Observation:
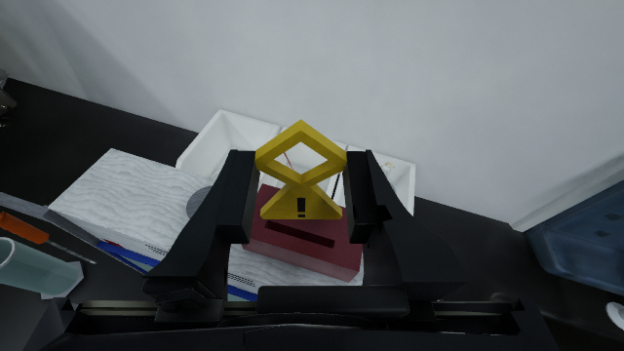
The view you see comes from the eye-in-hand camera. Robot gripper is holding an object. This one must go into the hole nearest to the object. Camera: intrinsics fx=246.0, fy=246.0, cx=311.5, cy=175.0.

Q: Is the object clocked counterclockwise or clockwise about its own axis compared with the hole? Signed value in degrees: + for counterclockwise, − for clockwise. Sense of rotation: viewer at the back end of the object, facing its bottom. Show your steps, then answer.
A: Across its bottom, its midline runs from (262, 215) to (340, 215)
Matched to the hole, that would run from (265, 205) to (339, 225)
So it's rolled about 16° counterclockwise
=> 16
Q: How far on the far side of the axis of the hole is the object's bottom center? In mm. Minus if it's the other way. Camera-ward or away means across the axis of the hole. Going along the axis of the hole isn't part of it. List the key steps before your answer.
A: Bottom at (301, 215), hole at (299, 234)
Gap along the axis ≈ 30.4 mm
Pushed straight in, it lands at (299, 231)
Its miss has a component of 3.0 px away from the camera
Scale that way ≈ 1.08 px/mm
Offset = 3.0 / 1.08 = 2.8 mm
=> 2.8
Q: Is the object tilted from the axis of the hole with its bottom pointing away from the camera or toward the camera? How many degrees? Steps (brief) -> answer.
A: Bottom at (301, 215)
50 mm back along its center line: (301, 181)
If it were straight, that would be at (306, 179)
The difference has a component of 3.4 px toward the camera
At about 1.34 px/mm, that's 3.4 / 1.34 = 2.5 mm
Its back end leans asin(2.5 / 50) = 3° that way, so its bottom points away from the camera
=> 3° away
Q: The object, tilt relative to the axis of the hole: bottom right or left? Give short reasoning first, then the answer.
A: Bottom at (301, 215)
50 mm back along its center line: (301, 181)
If it were straight, that would be at (306, 179)
The difference has a component of 4.7 px left
At about 1.63 px/mm, that's 4.7 / 1.63 = 2.9 mm
Its back end leans asin(2.9 / 50) = 3° that way, so its bottom points right
=> right
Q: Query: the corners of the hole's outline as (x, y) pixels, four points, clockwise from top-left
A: (267, 220), (335, 240), (333, 248), (264, 227)
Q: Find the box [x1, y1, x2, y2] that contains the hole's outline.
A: [264, 220, 335, 248]
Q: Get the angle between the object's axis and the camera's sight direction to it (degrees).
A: 24
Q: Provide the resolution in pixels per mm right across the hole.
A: 1.1
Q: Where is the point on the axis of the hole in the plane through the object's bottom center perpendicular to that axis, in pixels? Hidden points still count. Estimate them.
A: (301, 218)
